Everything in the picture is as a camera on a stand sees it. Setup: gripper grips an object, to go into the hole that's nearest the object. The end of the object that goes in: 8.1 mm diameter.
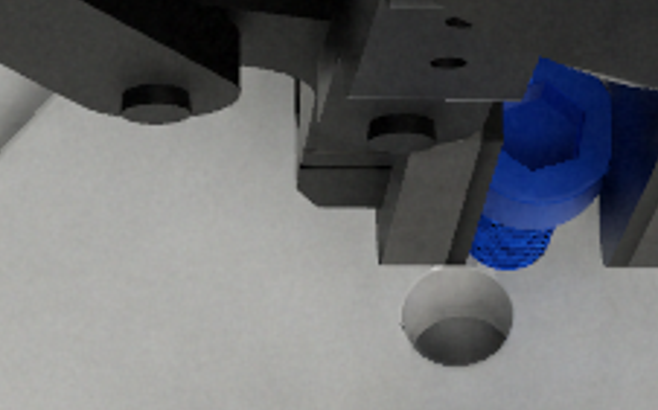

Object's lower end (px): (503, 224)
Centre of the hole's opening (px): (457, 315)
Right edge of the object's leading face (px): (553, 222)
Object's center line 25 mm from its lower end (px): (535, 136)
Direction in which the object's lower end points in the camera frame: [-0.12, 0.25, 0.96]
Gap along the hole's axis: 2.5 mm
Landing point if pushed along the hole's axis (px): (504, 238)
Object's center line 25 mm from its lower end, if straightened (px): (493, 80)
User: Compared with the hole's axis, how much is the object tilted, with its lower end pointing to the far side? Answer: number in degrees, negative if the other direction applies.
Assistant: 11
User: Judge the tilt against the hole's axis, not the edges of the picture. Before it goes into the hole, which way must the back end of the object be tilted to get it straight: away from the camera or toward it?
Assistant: The back end must be tilted 11° away from the camera.
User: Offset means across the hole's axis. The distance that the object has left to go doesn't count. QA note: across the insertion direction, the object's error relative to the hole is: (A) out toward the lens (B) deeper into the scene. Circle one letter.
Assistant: B
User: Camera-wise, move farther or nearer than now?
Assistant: Nearer
